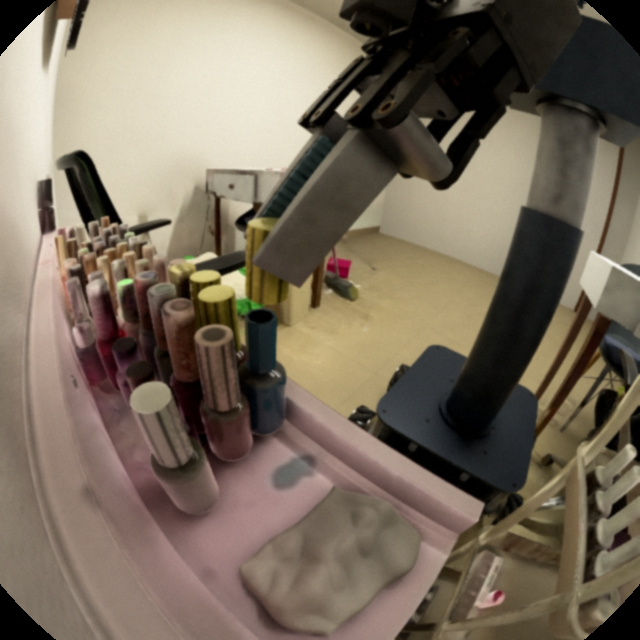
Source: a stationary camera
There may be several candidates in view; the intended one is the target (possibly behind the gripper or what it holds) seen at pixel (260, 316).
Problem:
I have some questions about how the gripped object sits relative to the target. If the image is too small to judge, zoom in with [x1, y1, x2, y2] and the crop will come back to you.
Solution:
[160, 170, 330, 340]
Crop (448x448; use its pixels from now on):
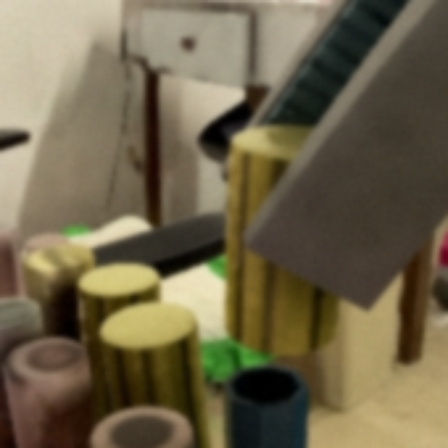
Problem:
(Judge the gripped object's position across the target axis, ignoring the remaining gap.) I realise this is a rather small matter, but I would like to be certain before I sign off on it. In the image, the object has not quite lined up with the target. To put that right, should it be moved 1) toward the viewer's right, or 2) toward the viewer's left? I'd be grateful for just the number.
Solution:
2
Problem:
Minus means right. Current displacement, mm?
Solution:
-2.9 mm
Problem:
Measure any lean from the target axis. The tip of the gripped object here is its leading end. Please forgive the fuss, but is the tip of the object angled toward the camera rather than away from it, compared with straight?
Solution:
No
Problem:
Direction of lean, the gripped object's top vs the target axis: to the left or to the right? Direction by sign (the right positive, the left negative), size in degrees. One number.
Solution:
1.2
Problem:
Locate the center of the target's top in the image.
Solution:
[265, 385]
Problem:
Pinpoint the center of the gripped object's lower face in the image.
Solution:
[281, 326]
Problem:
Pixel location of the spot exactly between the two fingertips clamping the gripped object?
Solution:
[299, 218]
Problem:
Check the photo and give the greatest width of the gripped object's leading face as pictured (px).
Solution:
114 px
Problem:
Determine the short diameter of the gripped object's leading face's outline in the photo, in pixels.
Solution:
57 px
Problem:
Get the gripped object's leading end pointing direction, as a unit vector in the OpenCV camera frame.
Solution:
[-0.14, 0.82, 0.56]
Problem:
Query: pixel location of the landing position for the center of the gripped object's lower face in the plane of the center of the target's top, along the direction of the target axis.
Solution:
[280, 380]
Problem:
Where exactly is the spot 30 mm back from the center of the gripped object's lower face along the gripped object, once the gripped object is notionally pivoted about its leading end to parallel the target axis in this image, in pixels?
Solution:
[287, 165]
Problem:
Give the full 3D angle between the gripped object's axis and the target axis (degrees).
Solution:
3.8°
